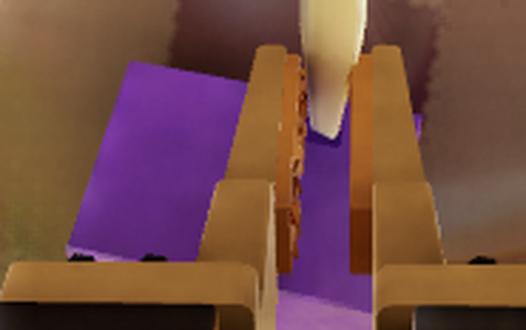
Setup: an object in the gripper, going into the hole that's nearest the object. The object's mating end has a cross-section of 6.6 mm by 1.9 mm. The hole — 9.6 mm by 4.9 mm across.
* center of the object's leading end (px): [323, 129]
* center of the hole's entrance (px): [316, 130]
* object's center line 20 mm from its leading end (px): [328, 63]
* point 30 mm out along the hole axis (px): [317, 41]
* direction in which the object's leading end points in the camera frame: [-0.03, 0.57, 0.82]
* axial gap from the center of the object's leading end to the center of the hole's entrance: 16.5 mm
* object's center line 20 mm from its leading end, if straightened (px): [325, 67]
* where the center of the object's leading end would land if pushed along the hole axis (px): [323, 174]

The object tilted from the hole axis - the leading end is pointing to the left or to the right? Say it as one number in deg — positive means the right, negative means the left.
-2

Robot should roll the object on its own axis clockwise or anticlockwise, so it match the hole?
anticlockwise

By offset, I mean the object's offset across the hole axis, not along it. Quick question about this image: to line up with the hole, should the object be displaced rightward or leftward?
It should be displaced leftward.

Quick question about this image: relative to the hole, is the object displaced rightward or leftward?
It's displaced rightward.

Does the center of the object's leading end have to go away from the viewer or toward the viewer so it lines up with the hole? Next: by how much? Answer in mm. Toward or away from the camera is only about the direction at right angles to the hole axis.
8.4 mm away

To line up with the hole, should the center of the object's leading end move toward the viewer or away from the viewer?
away

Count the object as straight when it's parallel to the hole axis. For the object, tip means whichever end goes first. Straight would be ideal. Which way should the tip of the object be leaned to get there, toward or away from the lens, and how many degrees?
Away from the lens, 2°

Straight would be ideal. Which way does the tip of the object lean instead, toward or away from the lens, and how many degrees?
Toward the lens, 2°

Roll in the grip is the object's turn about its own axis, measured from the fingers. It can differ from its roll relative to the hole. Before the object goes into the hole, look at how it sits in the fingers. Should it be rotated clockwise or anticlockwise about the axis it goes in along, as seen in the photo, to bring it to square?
It should be rotated anticlockwise.

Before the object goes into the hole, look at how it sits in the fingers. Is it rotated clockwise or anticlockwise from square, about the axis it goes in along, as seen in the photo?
It's rotated clockwise from square.
